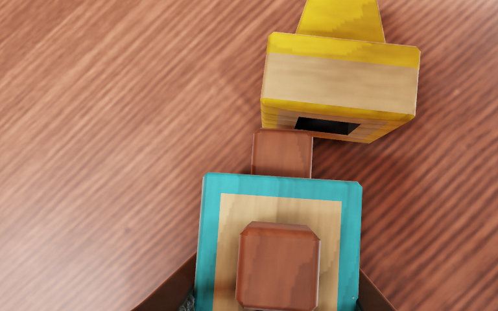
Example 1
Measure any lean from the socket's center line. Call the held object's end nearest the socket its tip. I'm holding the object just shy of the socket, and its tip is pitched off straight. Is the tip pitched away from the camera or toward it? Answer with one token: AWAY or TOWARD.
TOWARD

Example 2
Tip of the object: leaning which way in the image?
Left

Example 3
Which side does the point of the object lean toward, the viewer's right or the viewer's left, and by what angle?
The viewer's left, 3°

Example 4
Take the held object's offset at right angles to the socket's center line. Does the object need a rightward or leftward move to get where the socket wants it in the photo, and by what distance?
Rightward, 9.9 mm

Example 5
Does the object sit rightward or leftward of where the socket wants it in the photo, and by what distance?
Leftward, 9.9 mm

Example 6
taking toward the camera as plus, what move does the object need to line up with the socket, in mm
-2.0 mm

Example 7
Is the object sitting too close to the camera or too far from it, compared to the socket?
Too close

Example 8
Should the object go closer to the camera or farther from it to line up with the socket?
Farther
